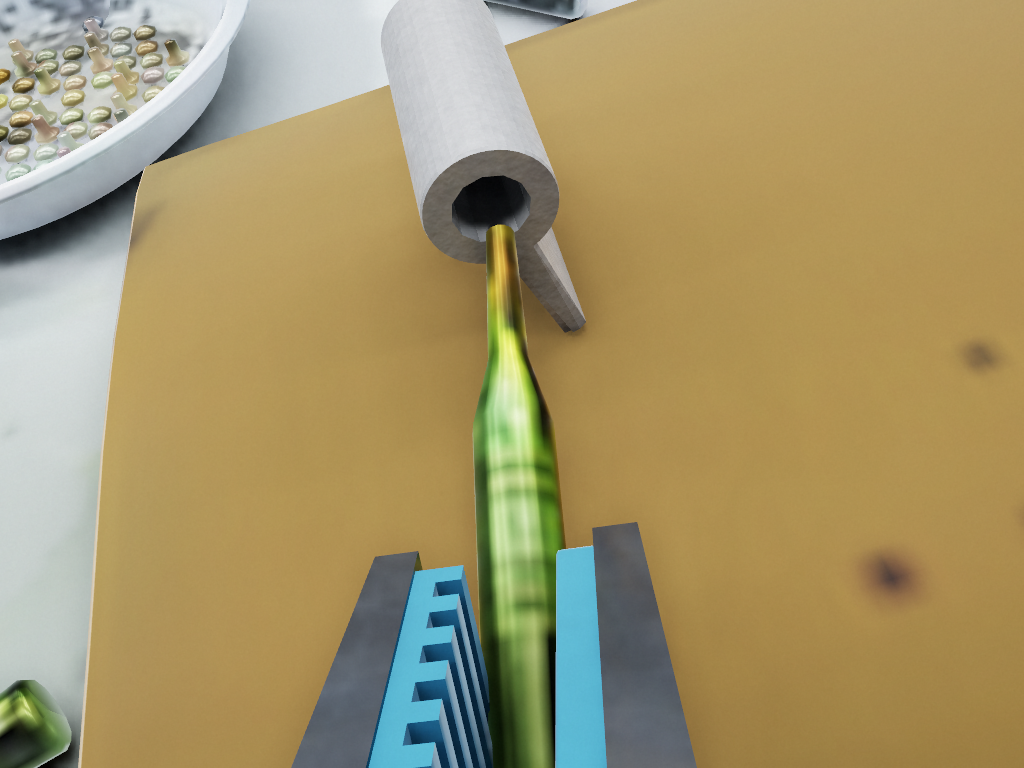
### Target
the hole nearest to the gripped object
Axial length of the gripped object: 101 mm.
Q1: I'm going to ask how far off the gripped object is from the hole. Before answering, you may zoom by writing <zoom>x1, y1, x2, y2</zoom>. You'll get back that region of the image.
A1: <zoom>320, 40, 690, 410</zoom>
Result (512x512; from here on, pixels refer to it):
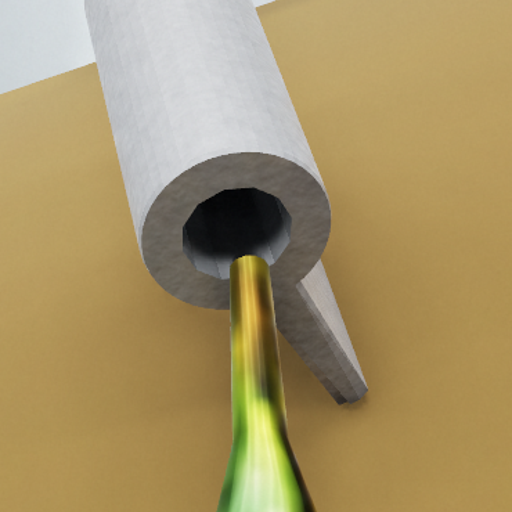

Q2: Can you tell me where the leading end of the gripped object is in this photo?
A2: (249, 269)

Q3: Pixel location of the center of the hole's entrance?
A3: (237, 234)

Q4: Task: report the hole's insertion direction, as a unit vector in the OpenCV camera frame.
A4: [-0.20, -0.72, 0.67]

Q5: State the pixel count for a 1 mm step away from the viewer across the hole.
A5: 10.0

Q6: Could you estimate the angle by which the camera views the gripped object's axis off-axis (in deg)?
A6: 48

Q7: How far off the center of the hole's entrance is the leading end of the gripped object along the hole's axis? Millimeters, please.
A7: 2.6 mm

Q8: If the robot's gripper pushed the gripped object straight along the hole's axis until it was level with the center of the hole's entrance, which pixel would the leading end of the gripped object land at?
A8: (243, 249)

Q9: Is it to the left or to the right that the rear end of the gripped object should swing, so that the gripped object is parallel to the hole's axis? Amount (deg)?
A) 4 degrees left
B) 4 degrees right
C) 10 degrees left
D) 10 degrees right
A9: D

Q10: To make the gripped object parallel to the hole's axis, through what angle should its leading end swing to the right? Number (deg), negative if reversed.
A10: -10

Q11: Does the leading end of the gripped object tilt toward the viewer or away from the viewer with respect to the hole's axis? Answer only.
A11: toward

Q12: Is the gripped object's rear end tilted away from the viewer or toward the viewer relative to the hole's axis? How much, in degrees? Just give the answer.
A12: 7 degrees away

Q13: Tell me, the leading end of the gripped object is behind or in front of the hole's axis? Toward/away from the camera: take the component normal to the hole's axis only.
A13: behind

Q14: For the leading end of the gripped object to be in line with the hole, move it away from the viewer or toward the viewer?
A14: toward

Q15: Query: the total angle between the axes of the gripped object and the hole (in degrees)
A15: 12
